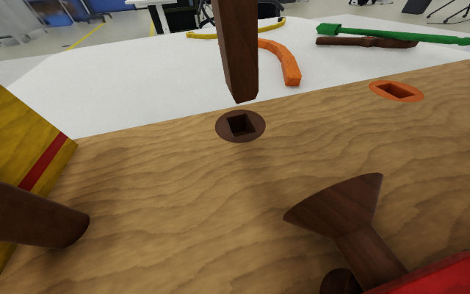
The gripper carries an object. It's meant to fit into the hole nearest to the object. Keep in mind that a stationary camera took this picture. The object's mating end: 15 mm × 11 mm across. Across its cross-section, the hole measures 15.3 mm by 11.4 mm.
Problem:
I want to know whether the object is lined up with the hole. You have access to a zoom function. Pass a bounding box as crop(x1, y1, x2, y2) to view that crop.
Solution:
crop(130, 0, 320, 190)
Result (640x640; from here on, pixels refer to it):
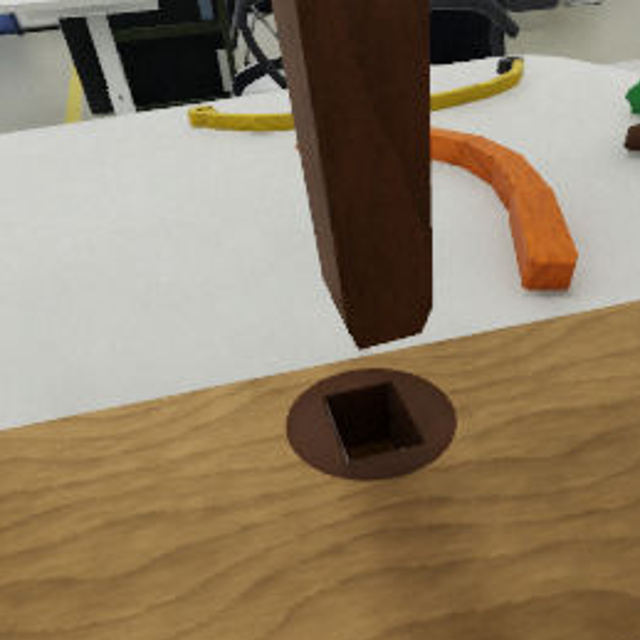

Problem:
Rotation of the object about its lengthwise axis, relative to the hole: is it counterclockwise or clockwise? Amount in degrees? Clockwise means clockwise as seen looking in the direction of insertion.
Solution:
0 deg

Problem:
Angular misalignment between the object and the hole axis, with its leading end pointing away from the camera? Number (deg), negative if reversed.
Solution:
0

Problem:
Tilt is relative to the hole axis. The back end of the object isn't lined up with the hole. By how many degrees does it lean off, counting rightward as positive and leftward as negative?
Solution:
-4°

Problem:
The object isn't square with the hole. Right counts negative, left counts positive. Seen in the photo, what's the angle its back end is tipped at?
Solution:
4°

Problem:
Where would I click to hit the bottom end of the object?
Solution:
[377, 320]

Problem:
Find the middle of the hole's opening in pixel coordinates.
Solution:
[370, 418]

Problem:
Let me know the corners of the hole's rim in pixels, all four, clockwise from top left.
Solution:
[324, 397], [390, 383], [421, 442], [346, 458]

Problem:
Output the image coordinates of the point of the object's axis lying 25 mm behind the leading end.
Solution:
[352, 91]

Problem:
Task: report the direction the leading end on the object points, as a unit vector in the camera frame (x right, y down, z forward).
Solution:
[0.13, 0.65, 0.75]

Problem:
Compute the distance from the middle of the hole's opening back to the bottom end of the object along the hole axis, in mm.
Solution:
17.3 mm

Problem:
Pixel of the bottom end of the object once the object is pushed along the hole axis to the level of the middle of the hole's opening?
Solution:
[379, 417]

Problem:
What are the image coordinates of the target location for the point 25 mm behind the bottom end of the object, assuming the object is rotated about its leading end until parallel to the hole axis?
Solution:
[372, 89]
